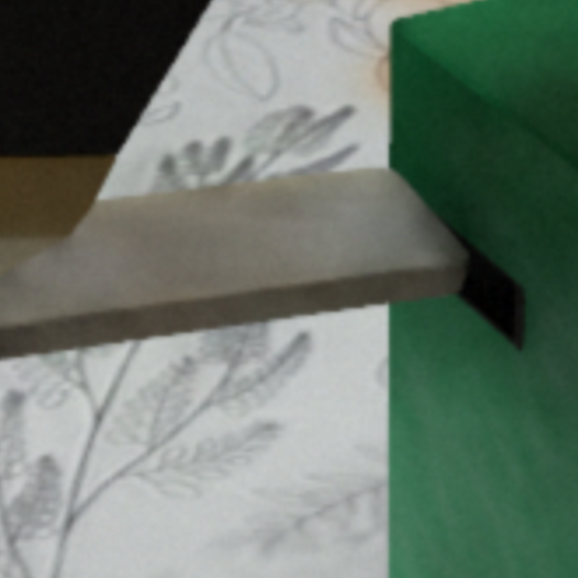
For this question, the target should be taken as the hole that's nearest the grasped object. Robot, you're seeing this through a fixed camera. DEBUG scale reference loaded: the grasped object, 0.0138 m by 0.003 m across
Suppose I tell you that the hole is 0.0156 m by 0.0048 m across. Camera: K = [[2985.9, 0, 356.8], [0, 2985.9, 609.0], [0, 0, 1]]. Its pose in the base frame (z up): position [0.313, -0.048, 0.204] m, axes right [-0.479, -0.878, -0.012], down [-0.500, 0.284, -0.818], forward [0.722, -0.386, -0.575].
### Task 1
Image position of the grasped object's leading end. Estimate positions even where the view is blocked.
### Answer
(431, 226)
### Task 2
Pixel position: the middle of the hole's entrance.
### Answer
(463, 269)
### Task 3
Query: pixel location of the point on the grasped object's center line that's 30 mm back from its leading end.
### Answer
(78, 273)
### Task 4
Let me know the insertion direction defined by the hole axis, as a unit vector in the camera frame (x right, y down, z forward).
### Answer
[0.88, -0.28, 0.39]
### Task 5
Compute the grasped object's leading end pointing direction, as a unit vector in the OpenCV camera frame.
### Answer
[0.86, -0.17, 0.48]
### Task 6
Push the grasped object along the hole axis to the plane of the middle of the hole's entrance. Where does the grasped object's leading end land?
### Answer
(463, 218)
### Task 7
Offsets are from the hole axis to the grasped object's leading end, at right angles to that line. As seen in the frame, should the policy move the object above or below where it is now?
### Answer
Below
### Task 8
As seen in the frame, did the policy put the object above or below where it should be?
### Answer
Above
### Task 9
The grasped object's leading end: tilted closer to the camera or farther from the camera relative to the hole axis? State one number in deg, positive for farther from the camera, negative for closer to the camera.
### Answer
5
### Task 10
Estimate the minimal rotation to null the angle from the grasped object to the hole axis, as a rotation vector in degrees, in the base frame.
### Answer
[-8, 0, -1]
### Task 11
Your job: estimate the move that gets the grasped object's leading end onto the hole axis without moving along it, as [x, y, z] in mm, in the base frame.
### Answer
[-0.1, 0.0, -4.4]
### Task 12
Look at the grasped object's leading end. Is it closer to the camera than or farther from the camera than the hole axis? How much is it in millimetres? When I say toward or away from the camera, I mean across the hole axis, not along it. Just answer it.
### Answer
Closer, 2.3 mm
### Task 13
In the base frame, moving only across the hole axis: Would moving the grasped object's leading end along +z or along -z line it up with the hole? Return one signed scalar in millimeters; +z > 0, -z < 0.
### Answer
-4.4
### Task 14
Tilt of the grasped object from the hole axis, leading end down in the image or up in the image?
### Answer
Down
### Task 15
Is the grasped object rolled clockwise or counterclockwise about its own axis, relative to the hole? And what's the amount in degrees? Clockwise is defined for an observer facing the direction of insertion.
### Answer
Clockwise, 9 degrees
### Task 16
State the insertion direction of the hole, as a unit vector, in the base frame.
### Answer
[0.00, -1.00, 0.00]
